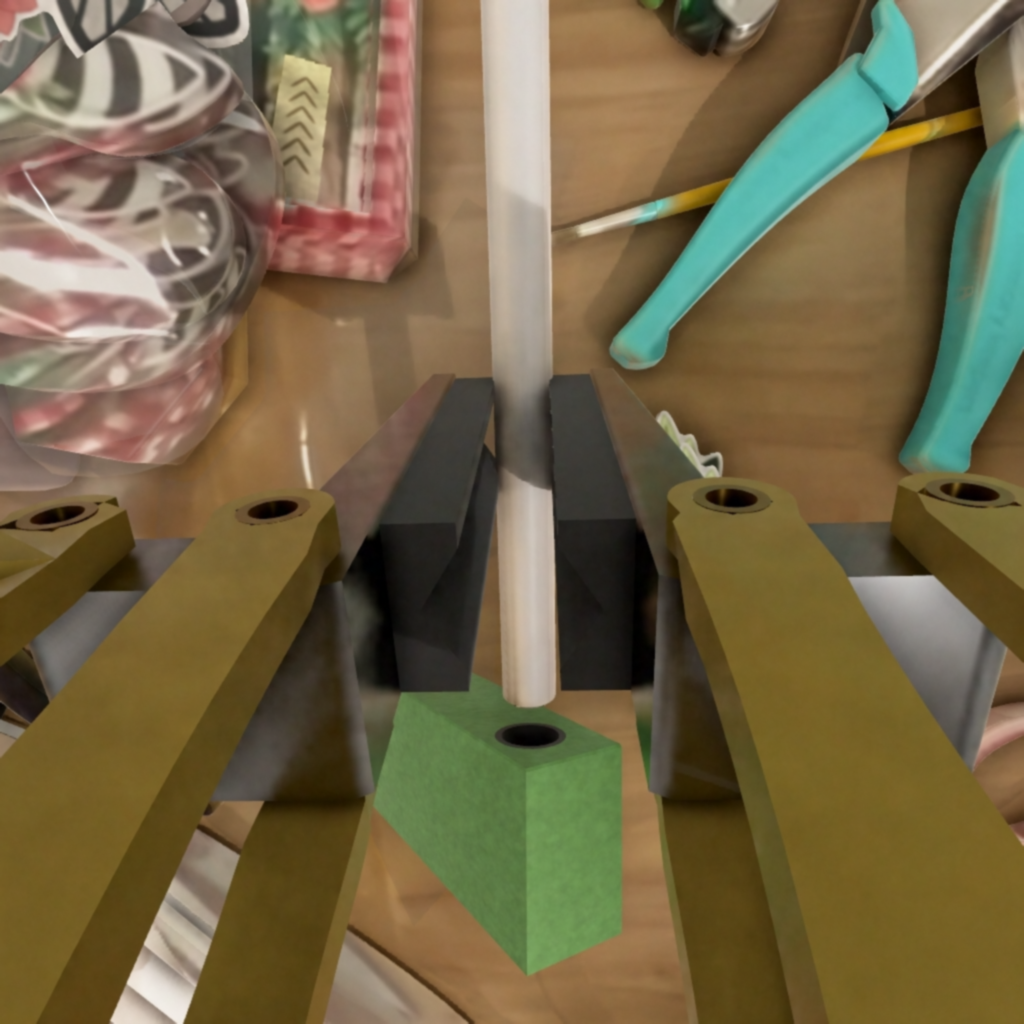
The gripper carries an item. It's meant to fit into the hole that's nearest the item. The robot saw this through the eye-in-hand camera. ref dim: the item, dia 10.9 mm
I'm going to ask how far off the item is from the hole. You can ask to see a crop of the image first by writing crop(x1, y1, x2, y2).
crop(400, 510, 710, 820)
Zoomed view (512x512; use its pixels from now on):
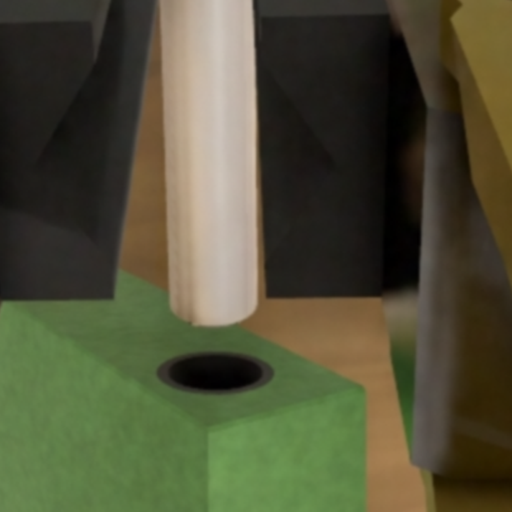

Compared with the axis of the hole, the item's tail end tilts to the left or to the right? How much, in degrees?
left, 1°

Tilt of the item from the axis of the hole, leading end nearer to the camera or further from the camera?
further

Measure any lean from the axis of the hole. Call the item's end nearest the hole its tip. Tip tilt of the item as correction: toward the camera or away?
As correction, the tip should be tilted 12° toward the camera.

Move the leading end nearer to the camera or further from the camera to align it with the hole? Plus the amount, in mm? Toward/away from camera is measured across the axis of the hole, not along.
nearer, 3.9 mm
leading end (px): [213, 307]
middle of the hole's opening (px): [215, 371]
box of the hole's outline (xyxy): [167, 355, 263, 390]
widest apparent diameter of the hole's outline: 96 px
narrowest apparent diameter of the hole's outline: 35 px
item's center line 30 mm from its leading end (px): [208, 81]
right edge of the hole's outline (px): [263, 372]
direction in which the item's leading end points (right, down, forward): [0.03, 0.97, 0.26]
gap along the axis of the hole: 6.8 mm
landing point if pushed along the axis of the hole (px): [213, 360]
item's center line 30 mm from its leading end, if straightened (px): [212, 69]
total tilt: 13°
